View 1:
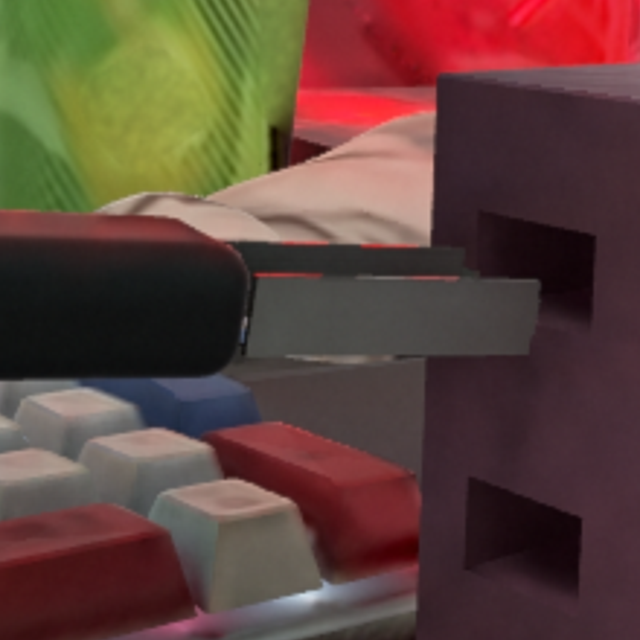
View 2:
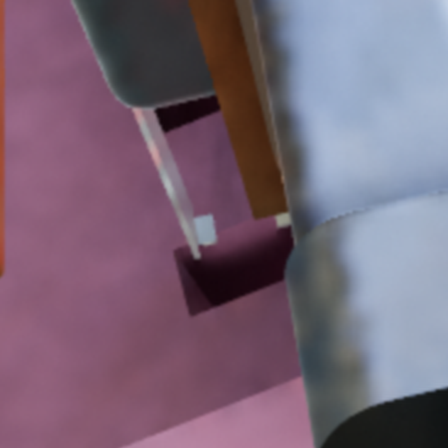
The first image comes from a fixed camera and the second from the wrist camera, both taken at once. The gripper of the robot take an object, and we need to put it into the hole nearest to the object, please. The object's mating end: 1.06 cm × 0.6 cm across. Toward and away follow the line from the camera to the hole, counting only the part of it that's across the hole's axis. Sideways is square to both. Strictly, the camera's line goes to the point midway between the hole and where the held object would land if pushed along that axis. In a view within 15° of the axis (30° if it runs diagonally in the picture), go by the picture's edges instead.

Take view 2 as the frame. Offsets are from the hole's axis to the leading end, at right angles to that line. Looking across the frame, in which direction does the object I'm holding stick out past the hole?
To the right.

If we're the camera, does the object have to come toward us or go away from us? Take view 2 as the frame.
toward us

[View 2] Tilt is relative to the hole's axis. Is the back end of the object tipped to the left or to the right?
right

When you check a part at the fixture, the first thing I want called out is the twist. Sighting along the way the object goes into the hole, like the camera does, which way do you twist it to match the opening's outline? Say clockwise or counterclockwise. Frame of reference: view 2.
counterclockwise

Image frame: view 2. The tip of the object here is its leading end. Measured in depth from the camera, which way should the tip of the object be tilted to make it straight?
Toward the camera

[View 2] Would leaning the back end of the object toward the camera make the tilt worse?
Yes
